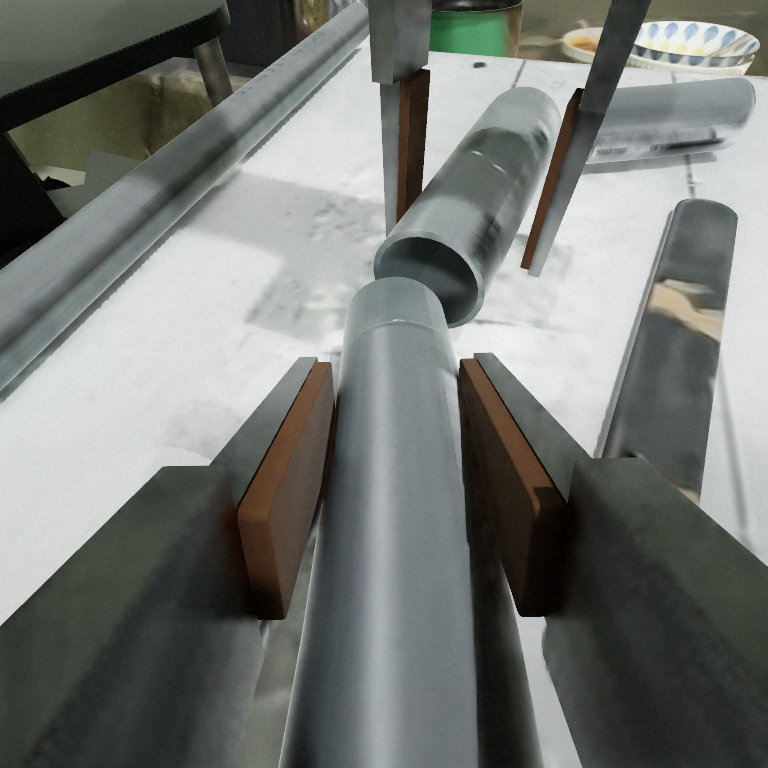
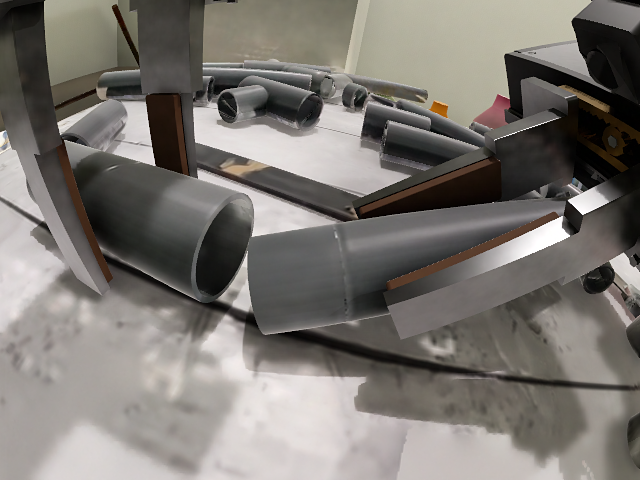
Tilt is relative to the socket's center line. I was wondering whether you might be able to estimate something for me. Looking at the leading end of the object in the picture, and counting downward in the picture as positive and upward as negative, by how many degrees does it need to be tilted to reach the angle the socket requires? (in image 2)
-28.8°

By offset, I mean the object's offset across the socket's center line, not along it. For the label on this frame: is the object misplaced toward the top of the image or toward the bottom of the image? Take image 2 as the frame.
Bottom

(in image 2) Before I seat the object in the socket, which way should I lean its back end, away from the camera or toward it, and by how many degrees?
Toward the camera, by 4.3 degrees.
